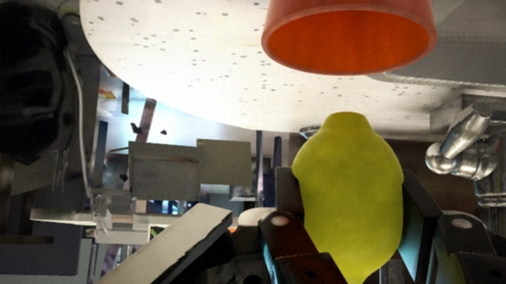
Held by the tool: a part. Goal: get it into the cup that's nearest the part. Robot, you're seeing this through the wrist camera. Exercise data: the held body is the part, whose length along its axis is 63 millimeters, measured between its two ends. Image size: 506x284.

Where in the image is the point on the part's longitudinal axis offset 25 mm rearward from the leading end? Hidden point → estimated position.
[346, 184]
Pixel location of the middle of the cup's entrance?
[346, 47]
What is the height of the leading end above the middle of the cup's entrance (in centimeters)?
2.07
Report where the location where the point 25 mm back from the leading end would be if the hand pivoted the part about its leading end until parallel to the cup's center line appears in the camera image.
[345, 184]
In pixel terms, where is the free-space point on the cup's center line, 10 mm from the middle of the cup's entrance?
[346, 76]
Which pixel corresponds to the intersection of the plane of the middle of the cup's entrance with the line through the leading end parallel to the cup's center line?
[346, 56]
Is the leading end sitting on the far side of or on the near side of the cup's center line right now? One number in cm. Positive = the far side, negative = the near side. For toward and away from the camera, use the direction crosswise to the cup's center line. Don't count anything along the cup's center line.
0.76
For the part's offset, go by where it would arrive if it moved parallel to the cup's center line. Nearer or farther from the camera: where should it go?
nearer
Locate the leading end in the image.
[346, 113]
